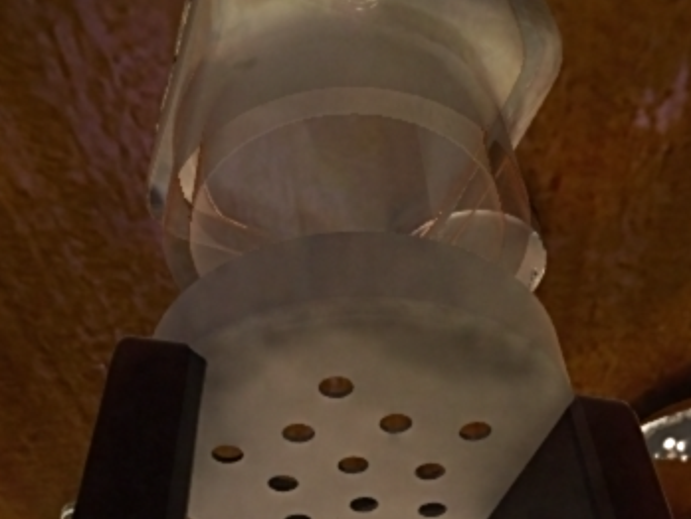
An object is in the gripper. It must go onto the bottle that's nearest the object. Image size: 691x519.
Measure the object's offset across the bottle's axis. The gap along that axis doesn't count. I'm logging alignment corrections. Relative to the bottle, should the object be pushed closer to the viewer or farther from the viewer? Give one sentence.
It should be pushed closer to the viewer.
